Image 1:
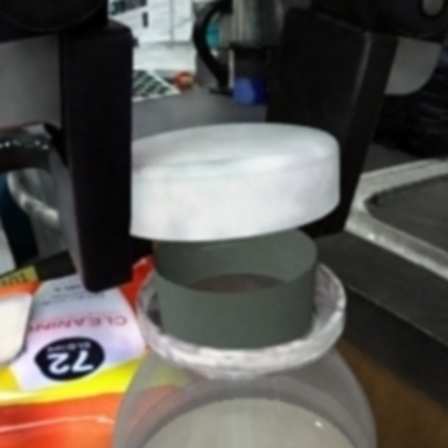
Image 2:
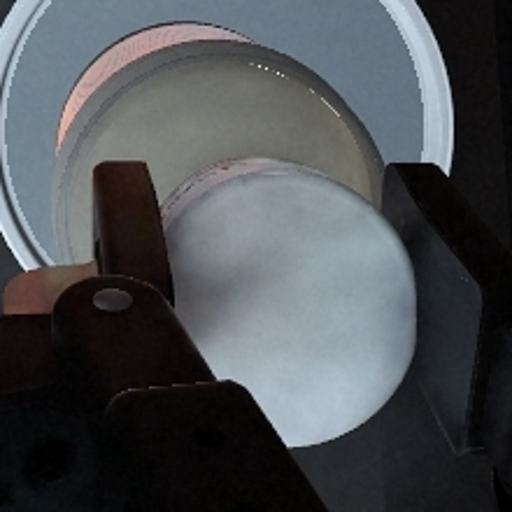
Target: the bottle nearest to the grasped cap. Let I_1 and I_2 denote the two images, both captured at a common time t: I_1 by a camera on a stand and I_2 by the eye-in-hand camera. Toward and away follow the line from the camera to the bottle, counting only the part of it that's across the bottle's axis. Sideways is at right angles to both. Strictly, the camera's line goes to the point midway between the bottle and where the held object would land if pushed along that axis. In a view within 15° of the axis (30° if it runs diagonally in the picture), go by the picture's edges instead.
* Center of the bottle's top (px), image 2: (263, 282)
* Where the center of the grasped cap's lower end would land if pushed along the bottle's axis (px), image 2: (254, 266)
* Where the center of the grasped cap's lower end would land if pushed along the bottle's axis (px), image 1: (226, 283)
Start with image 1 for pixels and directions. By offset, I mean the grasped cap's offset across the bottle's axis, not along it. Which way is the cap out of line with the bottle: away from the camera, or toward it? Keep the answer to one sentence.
It is out of line away from the camera.
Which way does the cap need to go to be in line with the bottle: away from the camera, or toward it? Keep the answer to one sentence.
It needs to go toward the camera.
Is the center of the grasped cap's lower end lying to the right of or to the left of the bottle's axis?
Left
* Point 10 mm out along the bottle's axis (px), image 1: (238, 232)
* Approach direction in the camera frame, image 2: [0.04, -0.10, 0.99]
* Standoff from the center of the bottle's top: 15.1 mm
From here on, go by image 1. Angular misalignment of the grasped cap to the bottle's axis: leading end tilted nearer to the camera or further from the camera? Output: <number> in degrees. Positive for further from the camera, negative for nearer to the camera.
-3
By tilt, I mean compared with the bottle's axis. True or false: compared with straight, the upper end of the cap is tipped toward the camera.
False
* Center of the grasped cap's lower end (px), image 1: (222, 199)
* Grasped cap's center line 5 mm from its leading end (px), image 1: (219, 167)
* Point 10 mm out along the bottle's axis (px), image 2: (274, 301)
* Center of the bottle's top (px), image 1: (240, 286)
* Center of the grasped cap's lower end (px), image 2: (271, 295)
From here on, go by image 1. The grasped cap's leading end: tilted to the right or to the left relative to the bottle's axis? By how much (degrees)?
2° right
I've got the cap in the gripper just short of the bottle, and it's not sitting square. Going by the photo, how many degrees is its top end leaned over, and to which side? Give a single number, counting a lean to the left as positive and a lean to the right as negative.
2°
